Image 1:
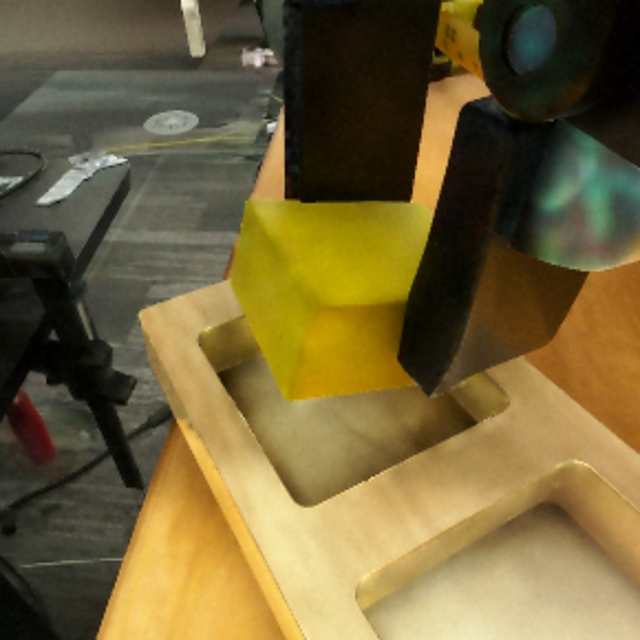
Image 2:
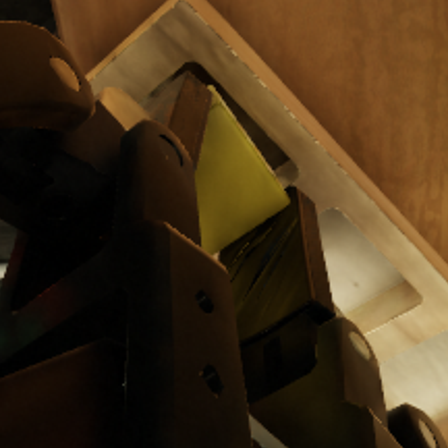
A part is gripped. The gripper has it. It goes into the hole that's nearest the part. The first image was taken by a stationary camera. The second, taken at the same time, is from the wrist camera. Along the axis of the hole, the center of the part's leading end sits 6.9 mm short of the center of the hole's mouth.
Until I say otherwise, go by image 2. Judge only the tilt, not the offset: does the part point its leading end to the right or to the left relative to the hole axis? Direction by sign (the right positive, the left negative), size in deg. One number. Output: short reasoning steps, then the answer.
Leading end at [187, 170]
10 mm back along its center line: [191, 187]
If it were straight, that would be at [182, 194]
The difference has a component of 7.1 px to the right
At about 4.59 px/mm, that's 7.1 / 4.59 = 1.5 mm
Its tail end leans asin(1.5 / 10) = 9° that way, so its leading end points to the left
Final answer: -9

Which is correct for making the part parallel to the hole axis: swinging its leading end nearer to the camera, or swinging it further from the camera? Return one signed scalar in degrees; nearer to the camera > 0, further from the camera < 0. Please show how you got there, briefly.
Leading end at [187, 170]
10 mm back along its center line: [191, 187]
If it were straight, that would be at [182, 194]
The difference has a component of 7.8 px nearer to the camera
At about 3.85 px/mm, that's 7.8 / 3.85 = 2.0 mm
Its tail end leans asin(2.0 / 10) = 12° that way, so its leading end points further from the camera
Final answer: 12

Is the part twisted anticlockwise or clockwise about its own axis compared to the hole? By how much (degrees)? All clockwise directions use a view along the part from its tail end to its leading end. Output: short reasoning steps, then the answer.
Across its leading end, its midline runs from [131, 209] to [245, 131]
Matched to the hole, that would run from [138, 215] to [239, 124]
So it's rolled about 8° clockwise
Final answer: 8 degrees clockwise

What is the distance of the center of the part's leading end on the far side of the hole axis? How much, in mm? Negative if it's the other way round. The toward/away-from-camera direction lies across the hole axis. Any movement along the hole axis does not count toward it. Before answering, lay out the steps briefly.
Image 2: leading end at [187, 170], hole at [191, 163]
Image 1: leading end at [347, 329], hole at [343, 367]
Let g be the gap along the axis, d the offset away from image 2's camera, and s the offset to the right in image 2
s ≈ -0.3 mm
In image 2 it looks 1.9 mm out along the axis: 0.51 g + 0.86 d = 1.9
In image 1 it looks 6.0 mm out along the axis: 0.68 g - 0.69 d - 0.27 s = 6.0
Solving: g = 6.8 mm, d = -1.8 mm
Final answer: -1.8
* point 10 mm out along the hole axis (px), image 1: [345, 323]
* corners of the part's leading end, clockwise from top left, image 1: [227, 284], [391, 277], [478, 379], [285, 404]
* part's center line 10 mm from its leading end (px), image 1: [365, 277]
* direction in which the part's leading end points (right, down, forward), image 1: [-0.19, 0.78, 0.60]
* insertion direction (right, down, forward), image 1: [0.05, 0.72, 0.69]
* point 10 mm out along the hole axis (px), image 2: [185, 184]
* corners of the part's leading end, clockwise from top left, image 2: [94, 164], [211, 83], [277, 177], [166, 251]
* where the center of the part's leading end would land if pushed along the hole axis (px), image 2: [191, 156]
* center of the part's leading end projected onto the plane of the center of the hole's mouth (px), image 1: [346, 359]
